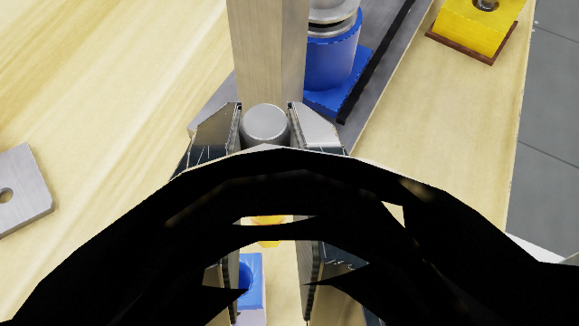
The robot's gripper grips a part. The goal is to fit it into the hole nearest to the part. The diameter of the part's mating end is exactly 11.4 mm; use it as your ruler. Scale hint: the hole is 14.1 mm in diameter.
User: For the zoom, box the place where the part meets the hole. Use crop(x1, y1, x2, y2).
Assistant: crop(190, 156, 360, 326)
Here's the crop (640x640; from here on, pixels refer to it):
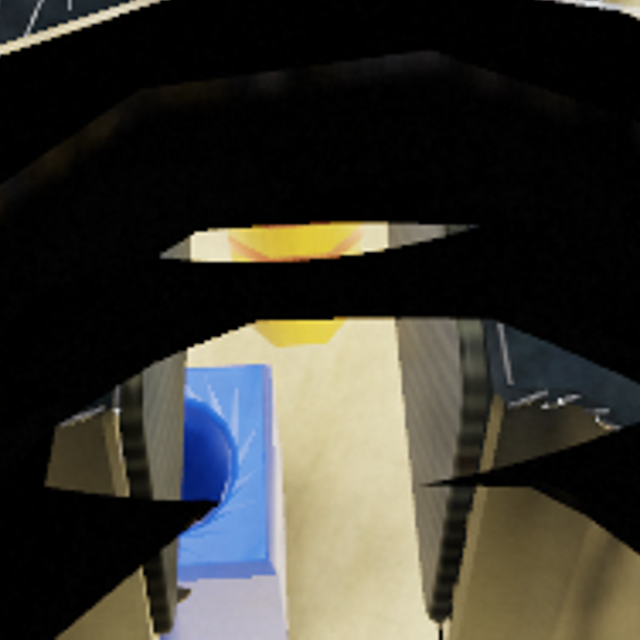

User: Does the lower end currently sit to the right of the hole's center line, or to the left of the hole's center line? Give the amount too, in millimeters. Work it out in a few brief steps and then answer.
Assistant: Lower end at (297, 289), hole at (166, 464)
Gap along the axis ≈ 34.8 mm
Pushed straight in, it lands at (303, 400)
Its miss has a component of 146.9 px to the right
Scale that way ≈ 8.95 px/mm
Offset = 146.9 / 8.95 = 16.4 mm
Final answer: right, 16.4 mm

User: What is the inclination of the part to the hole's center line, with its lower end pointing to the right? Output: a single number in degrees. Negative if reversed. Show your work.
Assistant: Lower end at (297, 289)
10 mm back along its center line: (295, 247)
If it were straight, that would be at (295, 248)
The difference has a component of 0.7 px to the right
At about 11.19 px/mm, that's 0.7 / 11.19 = 0.1 mm
Its rear end leans asin(0.1 / 10) = 1° that way, so its lower end points to the left
Final answer: -1

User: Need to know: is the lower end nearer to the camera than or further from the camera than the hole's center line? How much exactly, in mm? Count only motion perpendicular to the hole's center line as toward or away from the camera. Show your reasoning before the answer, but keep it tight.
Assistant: Lower end at (297, 289), hole at (166, 464)
Gap along the axis ≈ 34.8 mm
Pushed straight in, it lands at (303, 400)
Its miss has a component of 33.7 px further from the camera
Scale that way ≈ 8.73 px/mm
Offset = 33.7 / 8.73 = 3.9 mm
Final answer: further, 3.9 mm
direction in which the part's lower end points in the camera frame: [-0.03, 0.52, 0.85]
